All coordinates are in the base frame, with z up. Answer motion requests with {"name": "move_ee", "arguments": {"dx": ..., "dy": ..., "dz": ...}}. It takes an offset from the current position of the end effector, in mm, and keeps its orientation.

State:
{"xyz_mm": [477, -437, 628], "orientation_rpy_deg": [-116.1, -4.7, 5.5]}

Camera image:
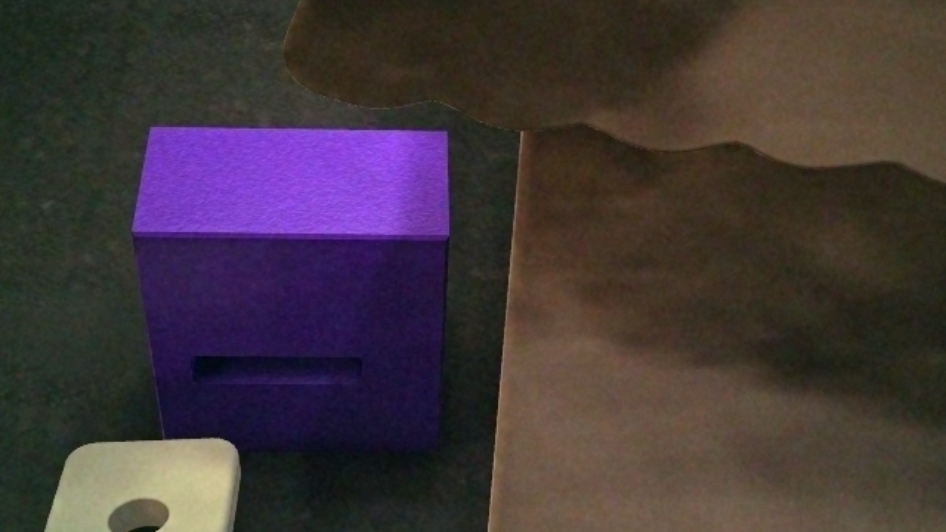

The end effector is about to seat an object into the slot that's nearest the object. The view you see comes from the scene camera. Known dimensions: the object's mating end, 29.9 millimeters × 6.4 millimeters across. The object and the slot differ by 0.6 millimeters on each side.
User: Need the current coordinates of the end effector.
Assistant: [477, -437, 628]

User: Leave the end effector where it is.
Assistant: {"name": "move_ee", "arguments": {"dx": 0, "dy": 0, "dz": 0}}
